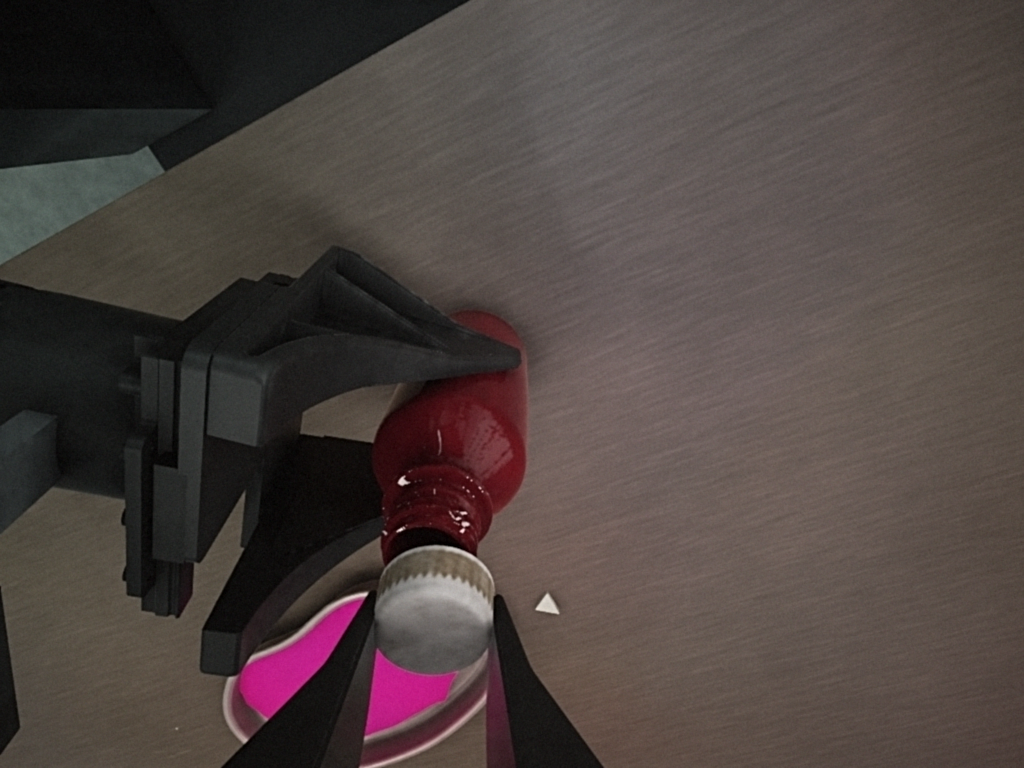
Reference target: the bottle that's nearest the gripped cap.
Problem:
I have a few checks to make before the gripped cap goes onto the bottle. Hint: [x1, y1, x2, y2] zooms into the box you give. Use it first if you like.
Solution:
[330, 460, 570, 700]
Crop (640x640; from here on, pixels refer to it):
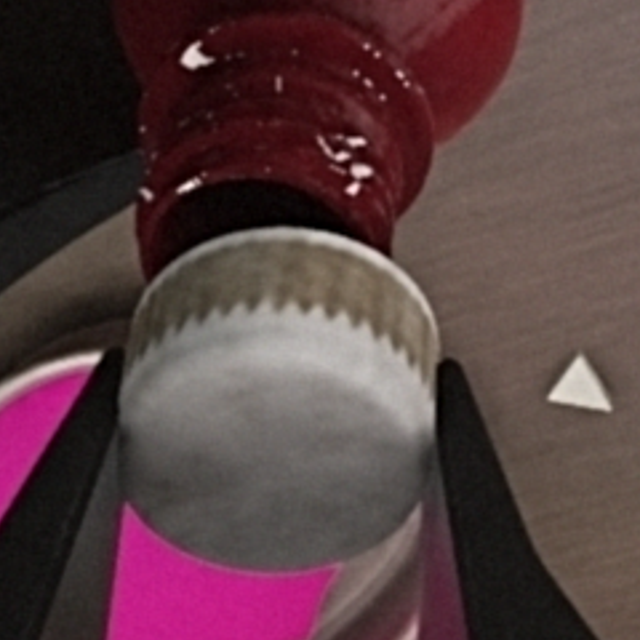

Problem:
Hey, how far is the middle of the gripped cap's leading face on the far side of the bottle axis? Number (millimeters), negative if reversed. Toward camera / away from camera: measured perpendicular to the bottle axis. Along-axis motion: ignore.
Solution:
3.8

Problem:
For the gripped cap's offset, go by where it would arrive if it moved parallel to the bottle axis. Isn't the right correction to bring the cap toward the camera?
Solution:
Yes

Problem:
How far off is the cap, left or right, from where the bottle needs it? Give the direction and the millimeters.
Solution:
4.6 mm right

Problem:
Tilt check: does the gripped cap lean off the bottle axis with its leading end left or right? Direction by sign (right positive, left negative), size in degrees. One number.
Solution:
-3

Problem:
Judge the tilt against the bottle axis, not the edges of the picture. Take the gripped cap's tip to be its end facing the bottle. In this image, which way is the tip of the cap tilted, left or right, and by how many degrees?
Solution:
Left, 3 degrees

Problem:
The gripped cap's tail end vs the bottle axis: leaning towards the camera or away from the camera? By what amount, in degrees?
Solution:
towards, 1 degree

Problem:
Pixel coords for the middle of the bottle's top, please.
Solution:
(256, 263)

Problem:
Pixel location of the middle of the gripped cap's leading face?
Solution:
(285, 345)

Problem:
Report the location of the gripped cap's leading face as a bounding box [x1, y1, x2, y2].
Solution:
[132, 226, 438, 456]

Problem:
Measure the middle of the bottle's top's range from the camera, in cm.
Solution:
16.6 cm

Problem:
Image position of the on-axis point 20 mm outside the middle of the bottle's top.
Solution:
(220, 418)

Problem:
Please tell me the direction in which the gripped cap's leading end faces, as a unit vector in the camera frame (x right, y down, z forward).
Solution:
[-0.03, -0.42, 0.91]

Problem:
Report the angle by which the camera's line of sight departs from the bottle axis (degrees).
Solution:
43 degrees

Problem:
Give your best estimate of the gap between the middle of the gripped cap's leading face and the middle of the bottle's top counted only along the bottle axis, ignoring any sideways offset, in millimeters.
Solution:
6.4 mm

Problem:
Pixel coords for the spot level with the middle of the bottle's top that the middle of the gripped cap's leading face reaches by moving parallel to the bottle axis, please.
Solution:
(294, 299)
